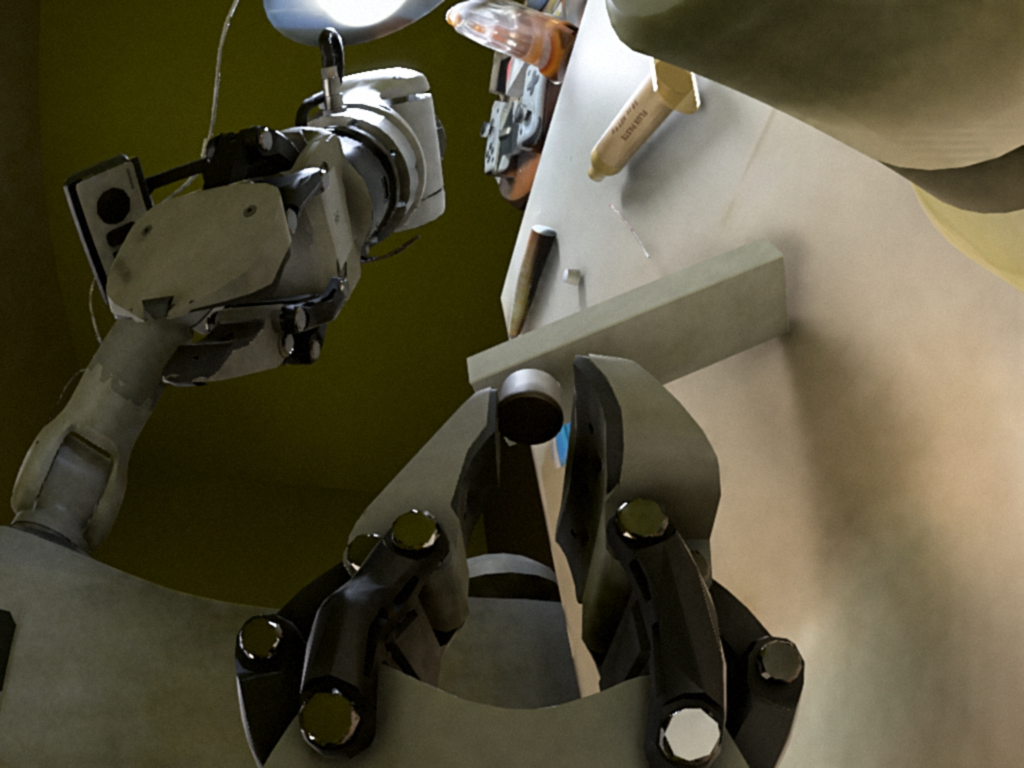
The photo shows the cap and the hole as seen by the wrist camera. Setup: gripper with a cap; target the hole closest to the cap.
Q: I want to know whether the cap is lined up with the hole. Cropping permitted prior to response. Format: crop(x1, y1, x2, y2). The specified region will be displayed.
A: crop(450, 280, 610, 440)
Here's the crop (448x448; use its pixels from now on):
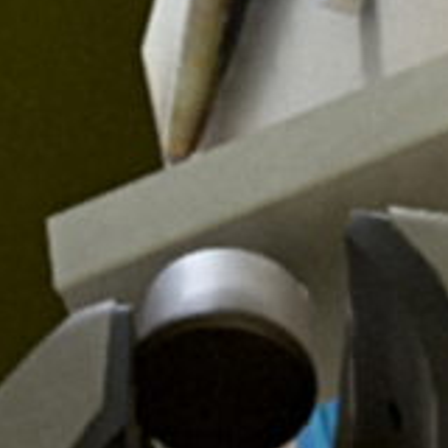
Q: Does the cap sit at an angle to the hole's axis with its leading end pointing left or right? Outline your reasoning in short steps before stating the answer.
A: Leading end at (226,315)
10 mm back along its center line: (221,389)
If it were straight, that would be at (245,391)
The difference has a component of 23.3 px left
At about 11.81 px/mm, that's 23.3 / 11.81 = 2.0 mm
Its tail end leans asin(2.0 / 10) = 12° that way, so its leading end points right
Answer: right
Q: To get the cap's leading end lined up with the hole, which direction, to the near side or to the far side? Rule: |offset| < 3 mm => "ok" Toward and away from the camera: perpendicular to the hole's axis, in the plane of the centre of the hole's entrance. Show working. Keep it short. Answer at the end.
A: Leading end at (226,315), hole at (234,327)
Gap along the axis ≈ 8.4 mm
Pushed straight in, it lands at (212,258)
Its miss has a component of 72.9 px to the near side
Scale that way ≈ 7.92 px/mm
Offset = 72.9 / 7.92 = 9.2 mm
Answer: far side
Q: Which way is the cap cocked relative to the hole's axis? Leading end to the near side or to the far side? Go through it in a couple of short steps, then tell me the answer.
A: Leading end at (226,315)
10 mm back along its center line: (221,389)
If it were straight, that would be at (245,391)
The difference has a component of 5.7 px to the near side
At about 8.47 px/mm, that's 5.7 / 8.47 = 0.7 mm
Its tail end leans asin(0.7 / 10) = 4° that way, so its leading end points to the far side
Answer: far side
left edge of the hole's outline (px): (155,347)
